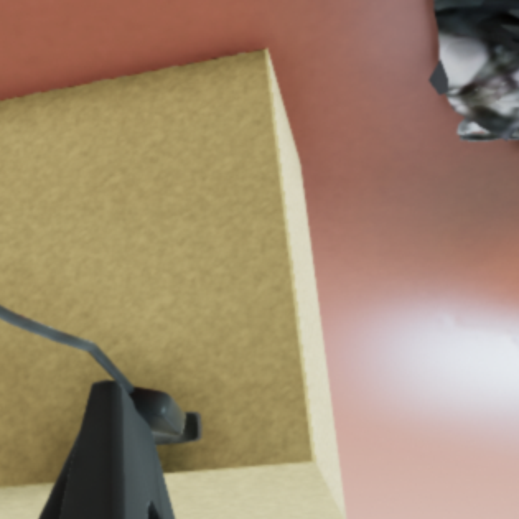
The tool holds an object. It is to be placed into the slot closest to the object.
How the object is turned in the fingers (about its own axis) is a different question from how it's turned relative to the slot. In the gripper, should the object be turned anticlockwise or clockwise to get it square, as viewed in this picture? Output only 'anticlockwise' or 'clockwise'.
anticlockwise
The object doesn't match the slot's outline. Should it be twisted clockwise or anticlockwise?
anticlockwise
